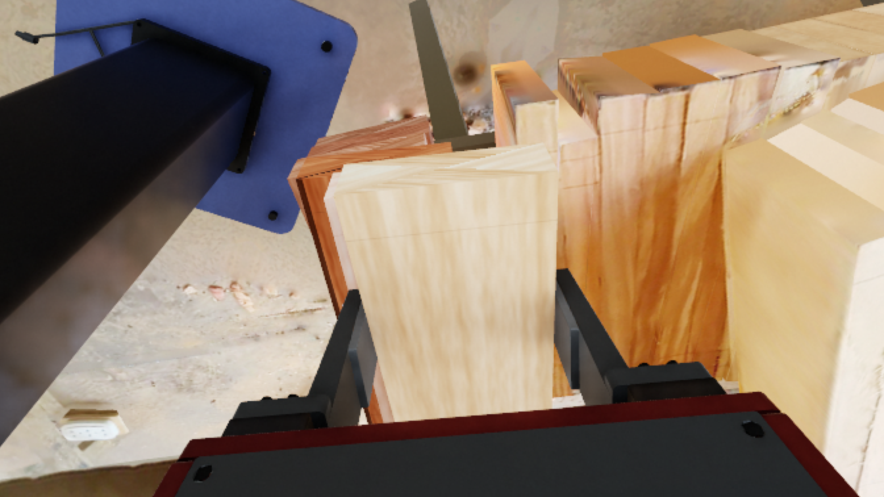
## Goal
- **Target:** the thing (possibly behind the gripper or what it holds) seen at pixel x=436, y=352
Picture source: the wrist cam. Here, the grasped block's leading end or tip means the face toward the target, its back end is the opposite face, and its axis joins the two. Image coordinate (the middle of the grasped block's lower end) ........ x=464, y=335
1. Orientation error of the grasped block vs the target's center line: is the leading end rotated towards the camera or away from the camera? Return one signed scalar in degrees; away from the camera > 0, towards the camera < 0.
-1
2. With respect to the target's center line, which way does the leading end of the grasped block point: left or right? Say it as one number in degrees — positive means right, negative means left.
+1
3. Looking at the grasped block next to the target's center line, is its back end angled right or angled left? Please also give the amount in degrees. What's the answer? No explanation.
Left, 1°
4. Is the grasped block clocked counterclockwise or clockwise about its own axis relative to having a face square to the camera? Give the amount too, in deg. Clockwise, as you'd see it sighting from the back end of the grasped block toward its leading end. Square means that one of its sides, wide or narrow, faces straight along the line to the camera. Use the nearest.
Counterclockwise, 1°
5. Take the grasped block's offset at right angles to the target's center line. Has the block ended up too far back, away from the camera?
No
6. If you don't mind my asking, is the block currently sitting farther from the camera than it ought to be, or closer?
closer
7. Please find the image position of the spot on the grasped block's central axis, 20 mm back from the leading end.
x=467, y=372
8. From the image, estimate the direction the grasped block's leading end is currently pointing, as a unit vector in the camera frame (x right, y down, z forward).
[-0.01, -0.50, 0.87]
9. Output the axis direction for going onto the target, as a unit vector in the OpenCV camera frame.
[-0.03, -0.48, 0.88]
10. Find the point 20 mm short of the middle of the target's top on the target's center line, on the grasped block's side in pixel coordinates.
x=438, y=386
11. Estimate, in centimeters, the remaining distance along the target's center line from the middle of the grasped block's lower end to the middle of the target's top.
0.92 cm
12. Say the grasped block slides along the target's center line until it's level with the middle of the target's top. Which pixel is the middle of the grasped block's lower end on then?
x=462, y=321
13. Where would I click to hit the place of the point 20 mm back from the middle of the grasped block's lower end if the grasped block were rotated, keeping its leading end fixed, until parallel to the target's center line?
x=468, y=371
